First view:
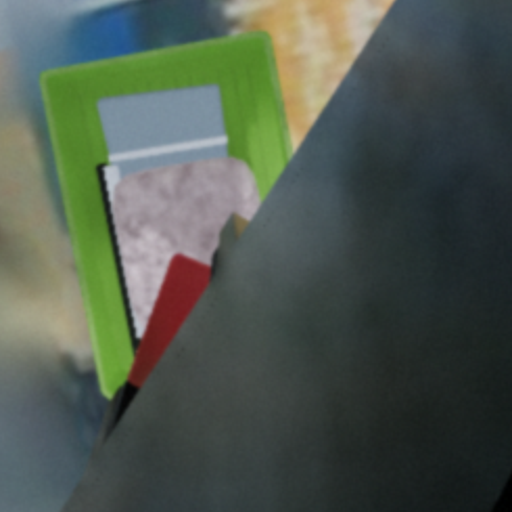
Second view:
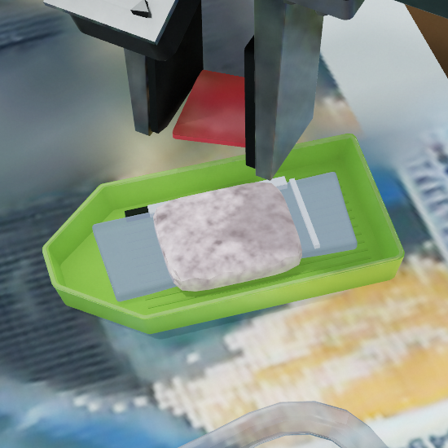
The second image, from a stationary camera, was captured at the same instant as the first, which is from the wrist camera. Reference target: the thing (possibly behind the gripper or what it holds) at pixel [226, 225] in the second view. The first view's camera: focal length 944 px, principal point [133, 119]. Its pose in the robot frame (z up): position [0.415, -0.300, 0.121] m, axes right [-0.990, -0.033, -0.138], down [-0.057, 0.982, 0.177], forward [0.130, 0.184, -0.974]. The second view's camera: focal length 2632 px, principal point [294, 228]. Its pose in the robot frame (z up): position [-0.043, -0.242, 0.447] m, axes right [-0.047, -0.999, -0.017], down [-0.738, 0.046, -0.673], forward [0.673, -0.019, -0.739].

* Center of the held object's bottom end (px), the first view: [222, 345]
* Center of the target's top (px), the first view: [192, 252]
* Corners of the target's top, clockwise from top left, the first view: [111, 186], [246, 165], [272, 318], [140, 335]
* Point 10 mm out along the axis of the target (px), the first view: [188, 268]
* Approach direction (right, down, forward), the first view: [0.14, -0.18, 0.97]
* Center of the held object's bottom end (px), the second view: [229, 114]
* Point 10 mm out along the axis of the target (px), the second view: [225, 199]
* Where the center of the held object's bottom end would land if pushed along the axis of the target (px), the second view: [236, 249]
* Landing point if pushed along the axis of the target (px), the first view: [233, 245]

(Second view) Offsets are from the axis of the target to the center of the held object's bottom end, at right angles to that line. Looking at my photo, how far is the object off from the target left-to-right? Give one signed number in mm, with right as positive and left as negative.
+2.2 mm

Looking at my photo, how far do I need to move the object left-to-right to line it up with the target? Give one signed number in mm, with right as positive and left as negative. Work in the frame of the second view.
-2.2 mm

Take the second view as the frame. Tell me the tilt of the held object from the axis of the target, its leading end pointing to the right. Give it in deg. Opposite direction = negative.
-1.4

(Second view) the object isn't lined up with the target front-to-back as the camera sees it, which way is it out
forward, toward the camera
